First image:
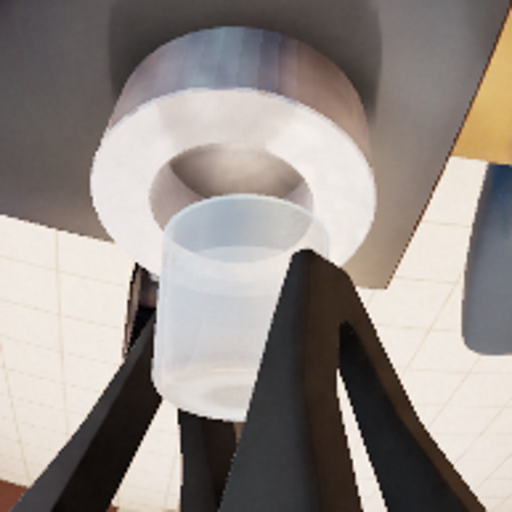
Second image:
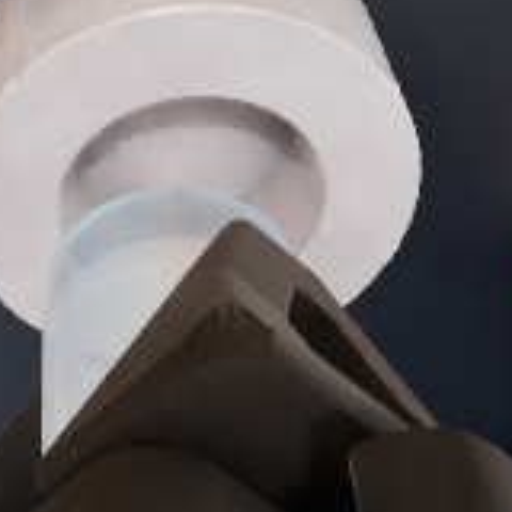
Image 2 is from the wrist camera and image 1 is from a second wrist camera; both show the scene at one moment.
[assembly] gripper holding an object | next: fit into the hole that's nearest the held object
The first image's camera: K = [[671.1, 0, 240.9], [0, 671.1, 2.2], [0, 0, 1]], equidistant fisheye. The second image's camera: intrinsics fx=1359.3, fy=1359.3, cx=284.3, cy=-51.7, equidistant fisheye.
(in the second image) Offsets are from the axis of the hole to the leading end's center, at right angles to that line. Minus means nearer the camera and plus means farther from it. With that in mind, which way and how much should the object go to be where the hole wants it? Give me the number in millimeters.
-3 mm

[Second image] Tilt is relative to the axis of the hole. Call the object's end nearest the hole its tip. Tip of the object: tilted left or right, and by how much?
Right by 3°

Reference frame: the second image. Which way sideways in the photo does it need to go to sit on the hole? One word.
right

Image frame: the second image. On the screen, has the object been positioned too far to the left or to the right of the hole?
It has been positioned too far to the left.

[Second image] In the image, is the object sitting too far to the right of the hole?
No

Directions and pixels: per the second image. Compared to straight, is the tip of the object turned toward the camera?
No

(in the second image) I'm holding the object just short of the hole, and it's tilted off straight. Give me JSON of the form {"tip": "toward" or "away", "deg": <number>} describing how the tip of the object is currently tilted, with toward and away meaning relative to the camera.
{"tip": "away", "deg": 10}
